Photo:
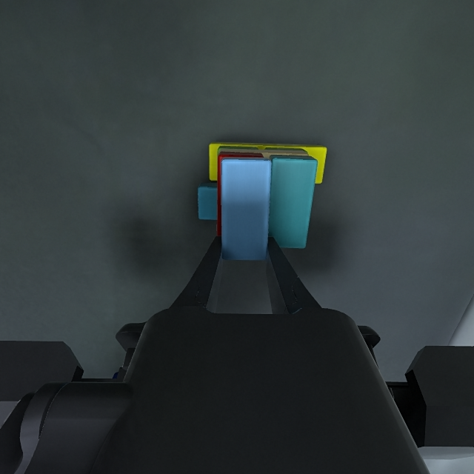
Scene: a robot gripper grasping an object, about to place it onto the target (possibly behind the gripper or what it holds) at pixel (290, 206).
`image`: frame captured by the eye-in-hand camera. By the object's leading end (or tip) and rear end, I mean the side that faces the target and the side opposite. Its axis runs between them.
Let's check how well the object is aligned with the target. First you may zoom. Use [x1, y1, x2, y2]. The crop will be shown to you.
[100, 80, 370, 350]
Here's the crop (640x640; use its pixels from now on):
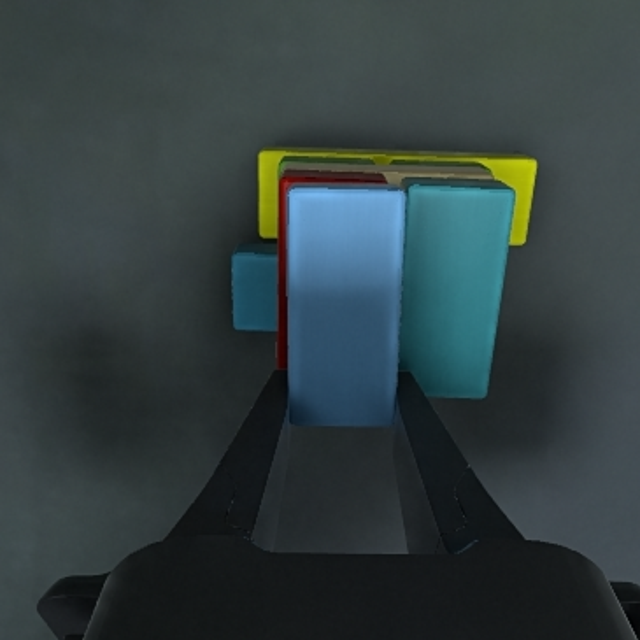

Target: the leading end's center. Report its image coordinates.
(342, 299)

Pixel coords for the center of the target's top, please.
(449, 300)

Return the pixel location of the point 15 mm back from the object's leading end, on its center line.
(344, 314)

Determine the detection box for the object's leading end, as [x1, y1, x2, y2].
[289, 182, 399, 404]

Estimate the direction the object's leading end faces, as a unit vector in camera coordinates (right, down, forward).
[0.00, -0.33, 0.94]

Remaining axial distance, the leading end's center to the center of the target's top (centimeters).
0.29 cm

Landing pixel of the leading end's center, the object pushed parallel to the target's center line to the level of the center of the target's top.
(342, 295)

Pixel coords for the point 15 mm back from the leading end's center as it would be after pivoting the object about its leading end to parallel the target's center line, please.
(343, 319)

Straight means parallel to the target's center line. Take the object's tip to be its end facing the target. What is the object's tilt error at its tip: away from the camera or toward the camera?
The tip is off by 4° away from the camera.

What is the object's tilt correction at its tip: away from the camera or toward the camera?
The tip needs 4° toward the camera.

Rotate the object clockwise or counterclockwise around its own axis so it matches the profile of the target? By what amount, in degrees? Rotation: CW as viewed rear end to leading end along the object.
clockwise, 1°

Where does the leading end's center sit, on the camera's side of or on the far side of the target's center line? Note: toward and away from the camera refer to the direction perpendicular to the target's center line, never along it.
camera's side
